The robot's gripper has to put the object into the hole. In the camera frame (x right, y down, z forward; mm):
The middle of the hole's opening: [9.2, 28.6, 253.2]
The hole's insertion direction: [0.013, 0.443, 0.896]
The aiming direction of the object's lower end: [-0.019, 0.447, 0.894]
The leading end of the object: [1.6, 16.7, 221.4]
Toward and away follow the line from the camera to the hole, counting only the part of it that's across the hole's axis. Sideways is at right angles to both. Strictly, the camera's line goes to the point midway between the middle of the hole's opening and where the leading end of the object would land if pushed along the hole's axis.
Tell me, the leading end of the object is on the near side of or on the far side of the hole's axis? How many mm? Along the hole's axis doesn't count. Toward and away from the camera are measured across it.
3.6 mm to the near side
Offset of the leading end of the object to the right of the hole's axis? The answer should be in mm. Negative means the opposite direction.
-7.0
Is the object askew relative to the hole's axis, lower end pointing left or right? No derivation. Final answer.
left
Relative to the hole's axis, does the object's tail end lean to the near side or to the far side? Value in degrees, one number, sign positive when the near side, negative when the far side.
0
